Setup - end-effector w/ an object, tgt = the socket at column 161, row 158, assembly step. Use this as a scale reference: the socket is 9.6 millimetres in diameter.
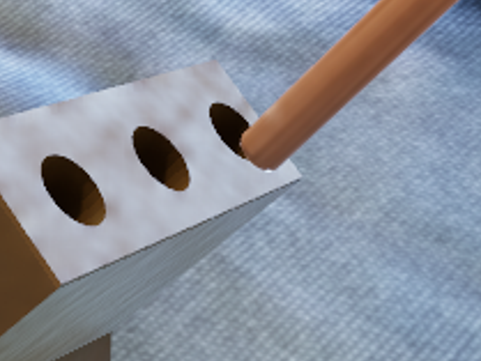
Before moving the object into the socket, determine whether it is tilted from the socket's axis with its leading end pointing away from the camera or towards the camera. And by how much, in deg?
Towards, 8°
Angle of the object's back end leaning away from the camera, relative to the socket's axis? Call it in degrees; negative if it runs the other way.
+8
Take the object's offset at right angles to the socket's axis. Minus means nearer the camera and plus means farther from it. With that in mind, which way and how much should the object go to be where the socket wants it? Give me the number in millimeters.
+5 mm
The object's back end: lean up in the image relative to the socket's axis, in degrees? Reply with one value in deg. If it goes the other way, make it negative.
+4
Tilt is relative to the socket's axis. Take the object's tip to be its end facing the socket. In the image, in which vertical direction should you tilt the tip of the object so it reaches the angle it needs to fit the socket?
Up
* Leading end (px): [252, 158]
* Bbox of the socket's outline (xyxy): [131, 126, 190, 191]
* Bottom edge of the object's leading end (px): [269, 176]
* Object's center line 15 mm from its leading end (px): [343, 72]
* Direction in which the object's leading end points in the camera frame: [-0.66, 0.69, 0.30]
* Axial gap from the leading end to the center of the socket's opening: 0.012 m
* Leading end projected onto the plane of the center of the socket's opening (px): [183, 214]
